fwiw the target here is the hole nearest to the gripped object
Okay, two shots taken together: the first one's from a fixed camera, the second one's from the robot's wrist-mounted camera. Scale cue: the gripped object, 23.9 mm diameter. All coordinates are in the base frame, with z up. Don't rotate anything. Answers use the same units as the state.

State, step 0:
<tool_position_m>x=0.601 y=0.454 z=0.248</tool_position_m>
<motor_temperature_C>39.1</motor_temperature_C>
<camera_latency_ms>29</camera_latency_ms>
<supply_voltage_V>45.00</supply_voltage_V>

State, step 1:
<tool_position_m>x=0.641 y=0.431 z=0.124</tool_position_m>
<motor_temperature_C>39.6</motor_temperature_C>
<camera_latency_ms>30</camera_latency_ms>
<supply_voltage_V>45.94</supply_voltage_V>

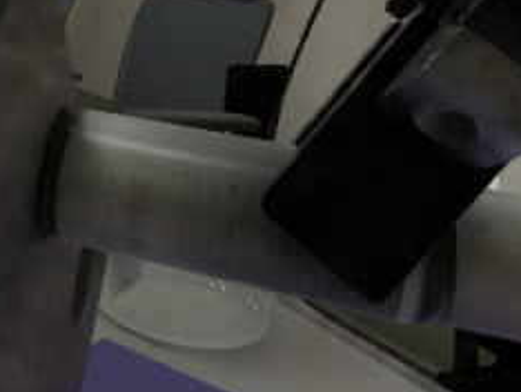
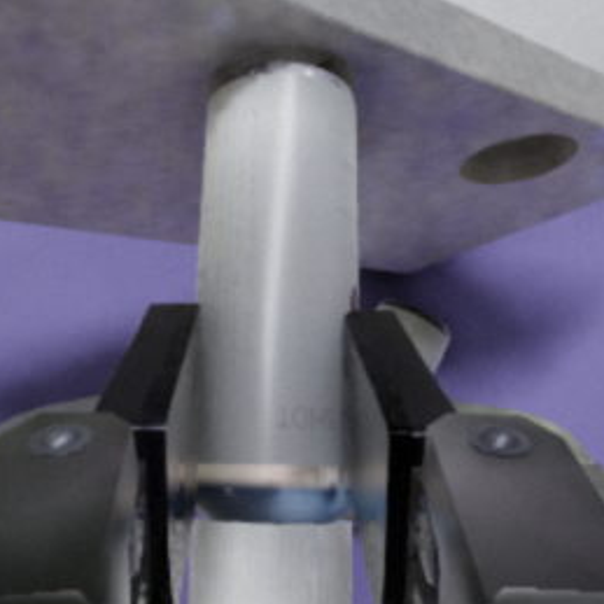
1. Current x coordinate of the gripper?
0.641
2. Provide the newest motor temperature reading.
39.6 C
